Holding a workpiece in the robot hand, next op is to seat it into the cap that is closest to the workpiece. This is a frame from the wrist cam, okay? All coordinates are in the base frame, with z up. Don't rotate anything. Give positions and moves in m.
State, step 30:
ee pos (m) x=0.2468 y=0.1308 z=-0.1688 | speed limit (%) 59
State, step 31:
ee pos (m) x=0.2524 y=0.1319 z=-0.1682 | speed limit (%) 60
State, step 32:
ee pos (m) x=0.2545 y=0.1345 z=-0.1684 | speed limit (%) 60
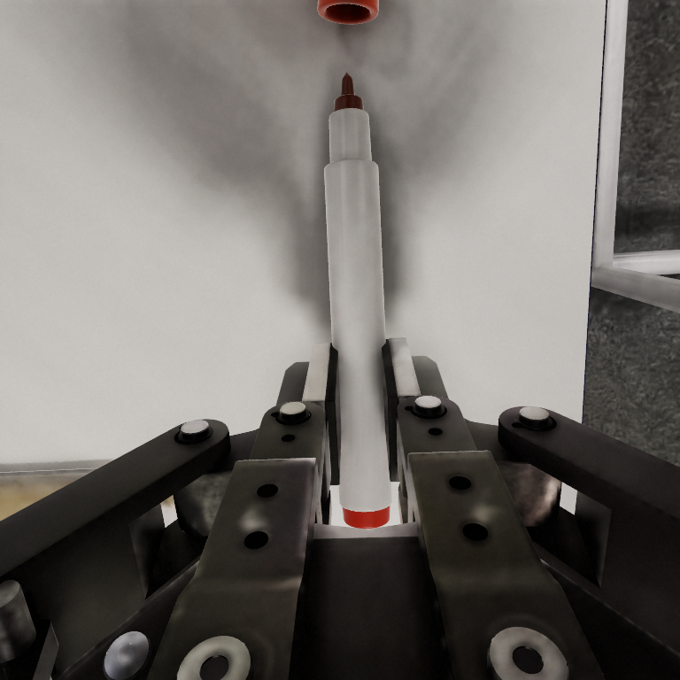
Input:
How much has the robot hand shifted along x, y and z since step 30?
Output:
x=0.0077 y=0.0037 z=0.0004
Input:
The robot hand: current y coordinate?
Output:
0.1345 m
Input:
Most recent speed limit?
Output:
60%
